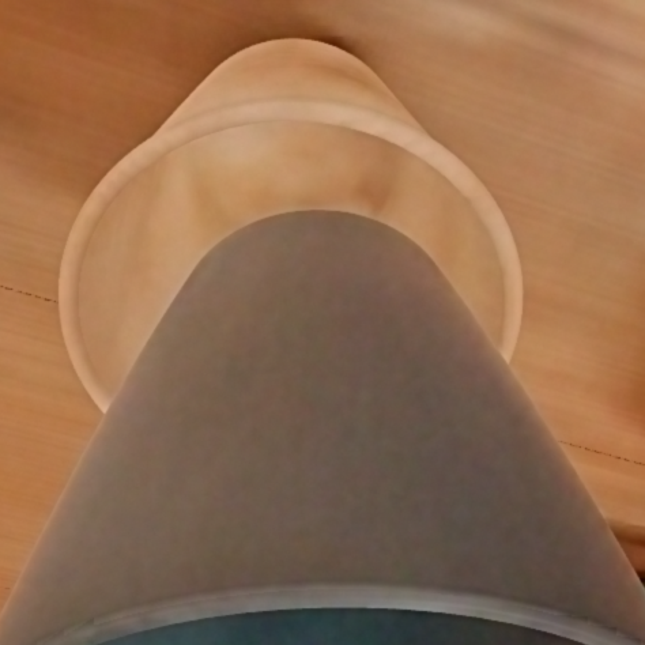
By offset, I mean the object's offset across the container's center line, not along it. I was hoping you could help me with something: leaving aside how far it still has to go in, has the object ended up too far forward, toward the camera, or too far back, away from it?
forward
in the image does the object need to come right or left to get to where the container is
left
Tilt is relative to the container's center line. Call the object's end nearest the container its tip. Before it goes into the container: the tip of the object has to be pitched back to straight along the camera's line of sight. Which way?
Away from the lens
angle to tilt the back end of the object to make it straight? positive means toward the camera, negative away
+6°
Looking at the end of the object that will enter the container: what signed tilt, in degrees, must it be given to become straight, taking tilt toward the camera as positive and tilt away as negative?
-6°
